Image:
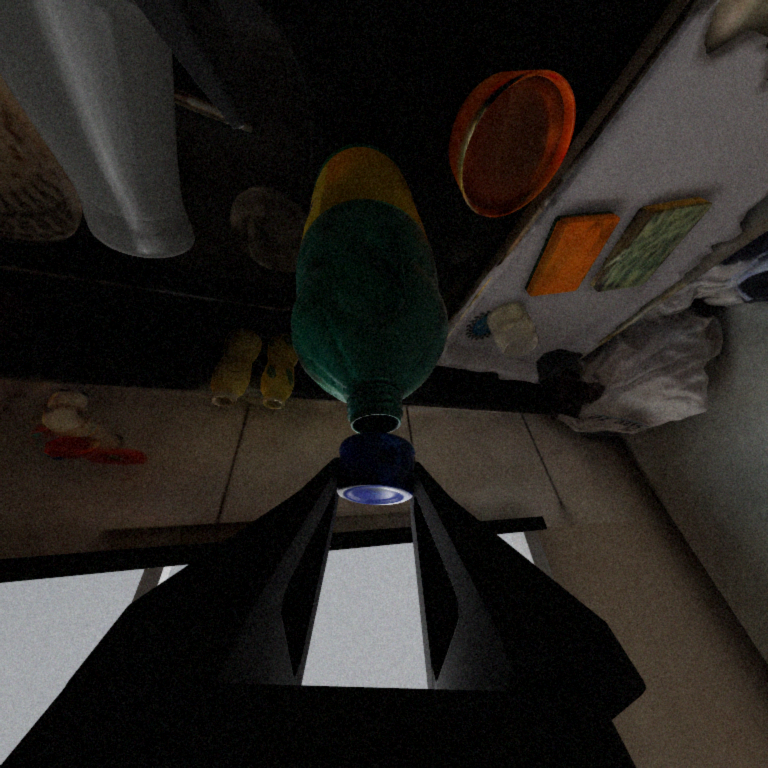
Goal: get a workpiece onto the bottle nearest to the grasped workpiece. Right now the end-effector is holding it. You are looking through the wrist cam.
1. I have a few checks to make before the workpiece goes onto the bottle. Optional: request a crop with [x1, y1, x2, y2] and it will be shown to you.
[290, 380, 470, 560]
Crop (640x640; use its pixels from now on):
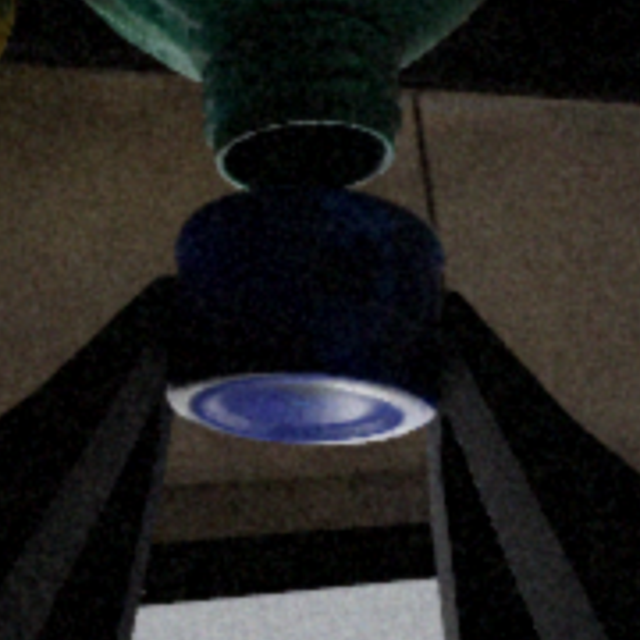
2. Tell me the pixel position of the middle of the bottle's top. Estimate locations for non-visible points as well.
(306, 161)
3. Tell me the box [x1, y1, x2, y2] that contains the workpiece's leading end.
[177, 182, 443, 297]
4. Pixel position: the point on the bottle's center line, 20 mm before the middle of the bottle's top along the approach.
(314, 295)
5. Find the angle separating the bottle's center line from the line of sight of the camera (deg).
66 degrees
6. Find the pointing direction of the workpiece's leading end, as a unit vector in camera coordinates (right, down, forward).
[0.03, -0.77, 0.64]
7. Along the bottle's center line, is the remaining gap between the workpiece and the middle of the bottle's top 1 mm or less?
No
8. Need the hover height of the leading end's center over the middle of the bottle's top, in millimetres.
16.1 mm
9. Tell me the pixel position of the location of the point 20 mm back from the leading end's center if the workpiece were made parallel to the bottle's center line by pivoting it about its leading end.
(320, 413)
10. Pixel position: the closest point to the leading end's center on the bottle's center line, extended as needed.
(312, 267)
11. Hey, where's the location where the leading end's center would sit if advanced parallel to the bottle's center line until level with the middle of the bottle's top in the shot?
(303, 135)
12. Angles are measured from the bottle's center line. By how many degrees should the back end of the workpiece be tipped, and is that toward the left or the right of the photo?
6°, toward the right.
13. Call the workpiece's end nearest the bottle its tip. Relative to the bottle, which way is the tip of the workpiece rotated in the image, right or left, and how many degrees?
Right, 6 degrees
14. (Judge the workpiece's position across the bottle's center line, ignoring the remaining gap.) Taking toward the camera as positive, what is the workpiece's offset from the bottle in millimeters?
8.7 mm
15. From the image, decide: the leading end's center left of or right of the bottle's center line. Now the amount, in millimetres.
Left, 0.1 mm
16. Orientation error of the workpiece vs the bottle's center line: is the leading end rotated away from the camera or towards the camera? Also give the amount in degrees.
Away, 5 degrees
